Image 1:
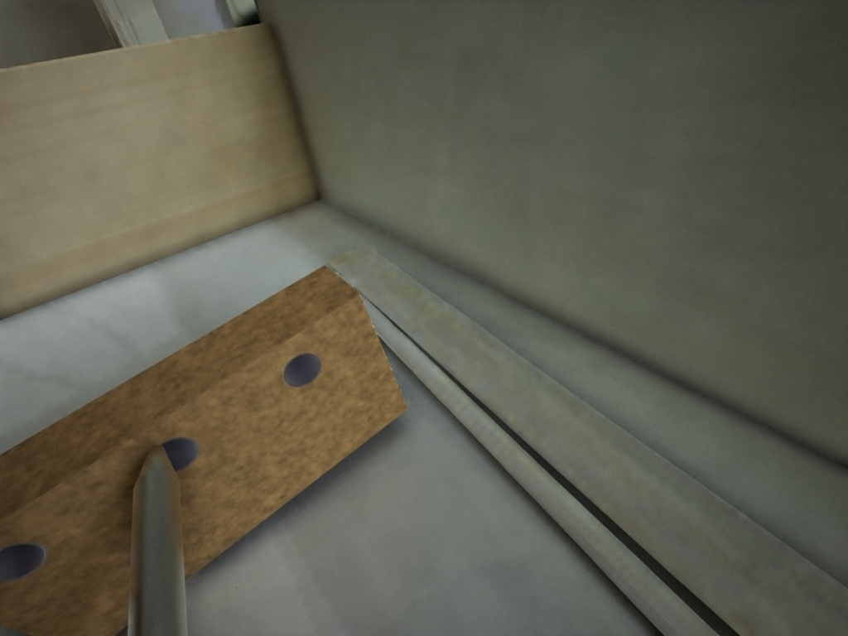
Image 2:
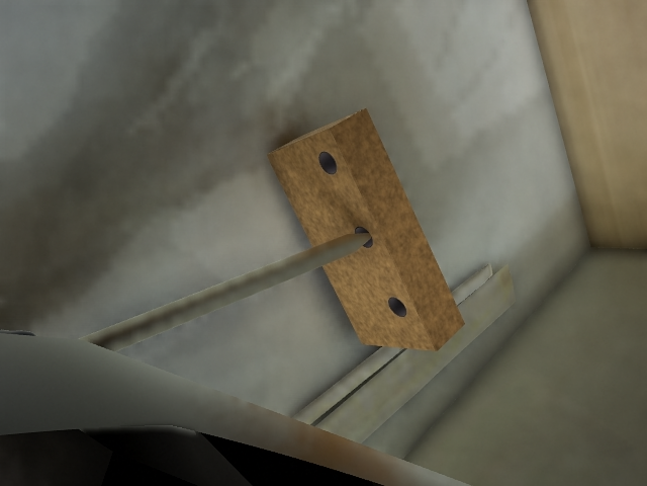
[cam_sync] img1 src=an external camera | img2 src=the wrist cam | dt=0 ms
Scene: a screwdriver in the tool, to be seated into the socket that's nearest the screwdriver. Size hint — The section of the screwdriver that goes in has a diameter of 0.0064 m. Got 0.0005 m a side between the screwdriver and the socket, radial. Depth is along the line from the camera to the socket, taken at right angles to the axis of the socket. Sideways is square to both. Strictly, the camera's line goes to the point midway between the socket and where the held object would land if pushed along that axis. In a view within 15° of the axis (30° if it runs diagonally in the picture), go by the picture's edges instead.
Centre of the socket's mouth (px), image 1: (175, 455)
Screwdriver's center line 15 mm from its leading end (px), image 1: (157, 524)
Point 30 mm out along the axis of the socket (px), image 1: (218, 595)
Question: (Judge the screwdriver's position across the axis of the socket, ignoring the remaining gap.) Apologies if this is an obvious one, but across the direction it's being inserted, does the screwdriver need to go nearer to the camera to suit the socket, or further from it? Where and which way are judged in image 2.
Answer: further
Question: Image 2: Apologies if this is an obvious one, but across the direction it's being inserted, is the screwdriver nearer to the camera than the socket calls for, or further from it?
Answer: nearer
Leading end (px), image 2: (369, 235)
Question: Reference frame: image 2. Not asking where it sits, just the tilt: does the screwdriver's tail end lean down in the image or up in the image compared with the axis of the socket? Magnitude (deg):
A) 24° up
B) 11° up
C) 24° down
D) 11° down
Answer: B
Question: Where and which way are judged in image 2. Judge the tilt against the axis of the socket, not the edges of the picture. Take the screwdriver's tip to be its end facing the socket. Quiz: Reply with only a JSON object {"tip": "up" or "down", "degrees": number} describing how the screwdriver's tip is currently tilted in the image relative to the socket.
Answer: {"tip": "down", "degrees": 11}
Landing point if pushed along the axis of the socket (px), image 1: (155, 444)
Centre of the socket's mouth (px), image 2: (363, 237)
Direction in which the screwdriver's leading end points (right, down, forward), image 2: [0.79, -0.31, 0.52]
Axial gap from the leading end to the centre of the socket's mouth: 1.2 mm
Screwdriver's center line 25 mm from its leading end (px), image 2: (306, 261)
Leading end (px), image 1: (156, 448)
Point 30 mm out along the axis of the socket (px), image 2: (298, 284)
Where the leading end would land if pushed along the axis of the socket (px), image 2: (371, 234)
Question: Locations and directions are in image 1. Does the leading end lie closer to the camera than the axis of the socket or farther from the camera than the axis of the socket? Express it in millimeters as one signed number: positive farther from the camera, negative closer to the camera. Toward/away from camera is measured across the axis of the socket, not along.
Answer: -4.0
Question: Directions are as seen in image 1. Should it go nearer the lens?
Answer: No
